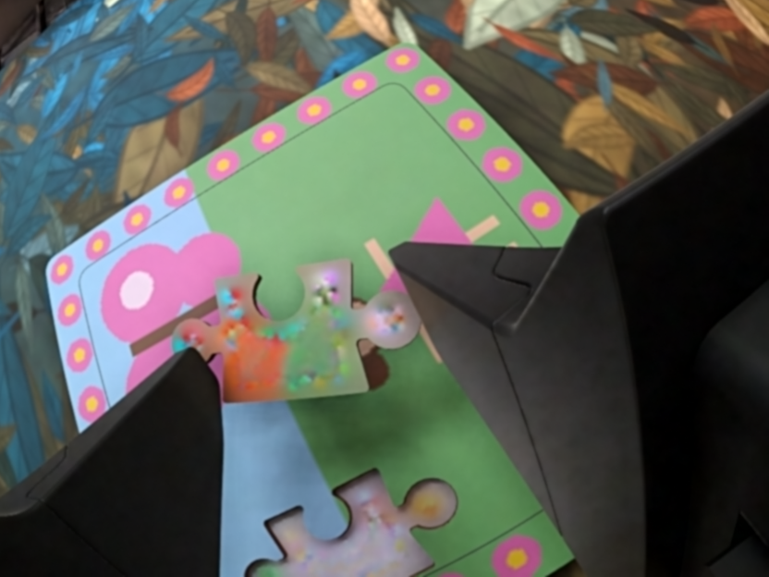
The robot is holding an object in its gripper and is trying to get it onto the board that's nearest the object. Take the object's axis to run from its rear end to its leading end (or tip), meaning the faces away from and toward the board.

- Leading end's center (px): (290, 333)
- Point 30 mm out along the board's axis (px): (273, 315)
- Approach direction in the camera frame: [0.30, 0.45, 0.84]
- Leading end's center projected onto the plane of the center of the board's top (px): (316, 354)
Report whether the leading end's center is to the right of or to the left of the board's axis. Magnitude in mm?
0 mm
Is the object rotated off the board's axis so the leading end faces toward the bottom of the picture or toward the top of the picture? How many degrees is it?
Up, 9°
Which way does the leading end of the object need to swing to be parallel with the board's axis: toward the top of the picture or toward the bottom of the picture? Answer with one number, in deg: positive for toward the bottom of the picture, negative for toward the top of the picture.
9
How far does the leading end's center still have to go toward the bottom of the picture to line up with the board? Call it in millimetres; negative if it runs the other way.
-1
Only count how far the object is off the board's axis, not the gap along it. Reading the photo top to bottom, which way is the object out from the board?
Toward the bottom
